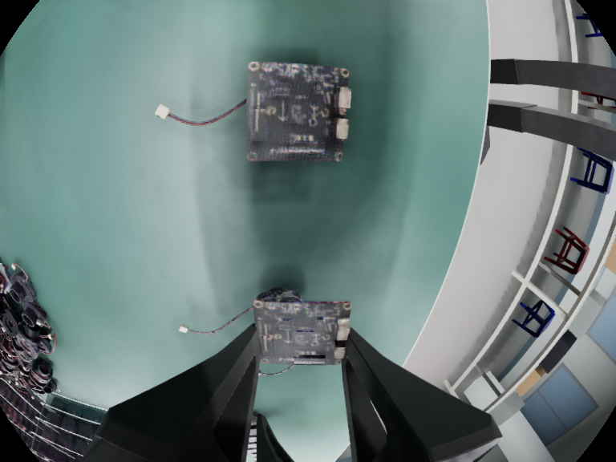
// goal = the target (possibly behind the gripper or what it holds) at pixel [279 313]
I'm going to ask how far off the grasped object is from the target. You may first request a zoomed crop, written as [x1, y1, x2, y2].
[200, 200, 420, 420]
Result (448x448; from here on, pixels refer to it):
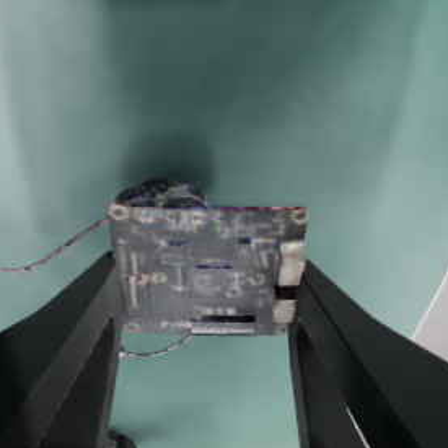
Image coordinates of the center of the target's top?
(162, 231)
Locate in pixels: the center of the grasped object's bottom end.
(206, 274)
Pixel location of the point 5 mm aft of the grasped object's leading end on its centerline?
(206, 291)
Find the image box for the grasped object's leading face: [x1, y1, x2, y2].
[108, 199, 307, 328]
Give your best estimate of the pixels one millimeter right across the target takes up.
3.7
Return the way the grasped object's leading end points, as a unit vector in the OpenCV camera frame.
[-0.01, -0.35, 0.94]
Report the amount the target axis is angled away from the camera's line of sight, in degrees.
46
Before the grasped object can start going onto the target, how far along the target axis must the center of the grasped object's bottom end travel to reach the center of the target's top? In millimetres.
28.2 mm
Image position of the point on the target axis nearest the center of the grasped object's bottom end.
(179, 315)
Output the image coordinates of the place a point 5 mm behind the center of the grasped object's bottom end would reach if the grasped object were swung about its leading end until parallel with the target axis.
(211, 292)
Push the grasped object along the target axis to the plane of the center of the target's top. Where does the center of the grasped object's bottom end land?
(184, 190)
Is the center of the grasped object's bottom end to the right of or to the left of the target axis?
Right
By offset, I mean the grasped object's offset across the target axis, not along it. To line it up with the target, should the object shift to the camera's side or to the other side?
the other side
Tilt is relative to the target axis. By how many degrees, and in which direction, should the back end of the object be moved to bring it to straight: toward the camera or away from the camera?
7°, away from the camera
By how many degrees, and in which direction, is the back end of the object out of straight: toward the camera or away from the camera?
7°, toward the camera
